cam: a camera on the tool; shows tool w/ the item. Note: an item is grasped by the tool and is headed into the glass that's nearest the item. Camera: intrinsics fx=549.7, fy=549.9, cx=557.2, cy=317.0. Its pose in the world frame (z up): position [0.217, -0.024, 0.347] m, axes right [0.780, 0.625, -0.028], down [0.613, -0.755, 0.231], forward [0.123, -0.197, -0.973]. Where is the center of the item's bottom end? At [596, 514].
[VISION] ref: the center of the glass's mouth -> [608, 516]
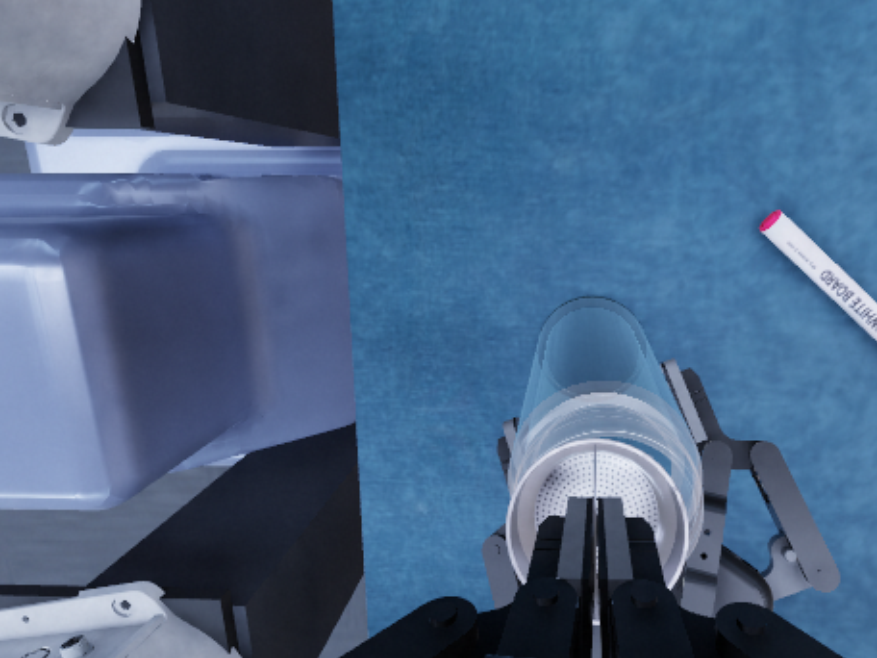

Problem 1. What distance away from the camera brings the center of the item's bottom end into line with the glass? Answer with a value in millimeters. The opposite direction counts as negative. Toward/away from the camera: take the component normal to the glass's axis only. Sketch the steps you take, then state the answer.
Leading end at [596, 514], glass at [608, 516]
Gap along the axis ≈ 9.2 mm
Pushed straight in, it lands at [594, 498]
Its miss has a component of 18.9 px towards the camera
Scale that way ≈ 2.78 px/mm
Offset = 18.9 / 2.78 = 6.8 mm
=> 6.8
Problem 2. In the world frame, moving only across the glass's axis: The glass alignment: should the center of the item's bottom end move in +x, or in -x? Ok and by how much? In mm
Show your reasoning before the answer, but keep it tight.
Move right ≈ 3.7 mm, along [0.72, 0.70, 0.00]
Move away from the camera ≈ 6.8 mm, along [0.70, -0.72, 0.00]
x: 3.7 × 0.72 + 6.8 × 0.7 = 7.4 mm
=> +x, 7.4 mm
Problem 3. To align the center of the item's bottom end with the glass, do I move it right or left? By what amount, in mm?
right, 3.7 mm
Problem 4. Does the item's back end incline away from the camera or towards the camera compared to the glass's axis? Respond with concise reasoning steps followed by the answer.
If it were straight, the item would be seen about 33° from end-on
It's seen about 17° from end-on
Its back end leans 33 - 17 = 16° towards the camera, so its leading end points away from the camera
=> towards
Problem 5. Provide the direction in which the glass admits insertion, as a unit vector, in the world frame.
[0.00, 0.00, -1.00]
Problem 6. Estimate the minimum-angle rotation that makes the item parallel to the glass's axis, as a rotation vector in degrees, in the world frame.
[11, 12, 0]
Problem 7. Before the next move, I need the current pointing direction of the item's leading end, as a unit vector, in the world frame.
[0.20, -0.20, -0.96]
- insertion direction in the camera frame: [0.03, -0.23, 0.97]
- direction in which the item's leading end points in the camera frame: [0.06, 0.05, 1.00]
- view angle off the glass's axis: 33°
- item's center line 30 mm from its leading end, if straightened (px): [600, 584]
